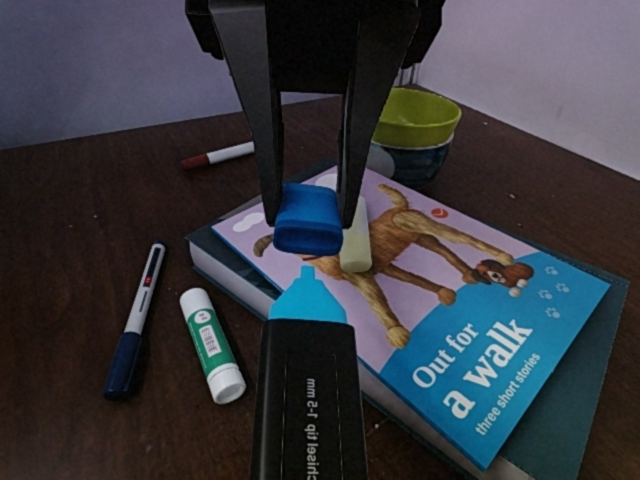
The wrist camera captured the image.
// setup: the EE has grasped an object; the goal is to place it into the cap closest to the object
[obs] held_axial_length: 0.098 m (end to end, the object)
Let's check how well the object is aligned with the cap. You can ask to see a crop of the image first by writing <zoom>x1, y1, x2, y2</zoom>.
<zoom>220, 140, 430, 350</zoom>
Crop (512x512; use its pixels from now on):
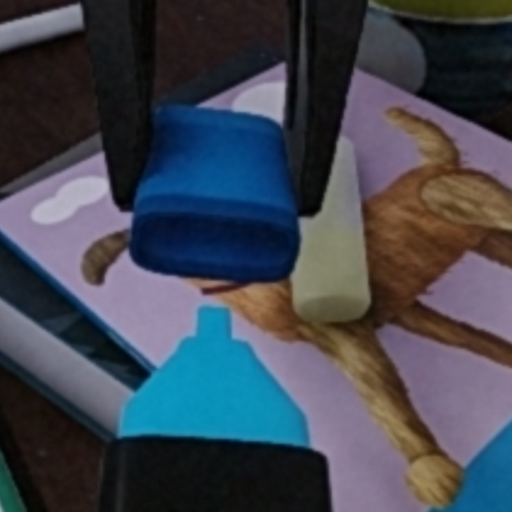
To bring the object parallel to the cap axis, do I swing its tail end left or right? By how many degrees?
0 degrees
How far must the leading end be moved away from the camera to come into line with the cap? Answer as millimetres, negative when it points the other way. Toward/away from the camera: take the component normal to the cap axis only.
4.4
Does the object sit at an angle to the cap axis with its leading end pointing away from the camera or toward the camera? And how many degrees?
Toward, 6 degrees
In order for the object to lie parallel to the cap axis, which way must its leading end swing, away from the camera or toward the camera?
Away
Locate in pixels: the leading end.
(213, 306)
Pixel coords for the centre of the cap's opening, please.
(214, 248)
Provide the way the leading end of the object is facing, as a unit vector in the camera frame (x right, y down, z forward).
[-0.03, -0.72, 0.69]
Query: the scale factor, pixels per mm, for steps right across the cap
6.3
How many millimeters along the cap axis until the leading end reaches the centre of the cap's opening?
17.6 mm
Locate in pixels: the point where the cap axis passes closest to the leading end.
(214, 329)
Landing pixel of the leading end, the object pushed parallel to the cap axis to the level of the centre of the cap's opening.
(214, 227)
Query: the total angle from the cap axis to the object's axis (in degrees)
6 degrees
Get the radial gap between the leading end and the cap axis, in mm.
4.4 mm
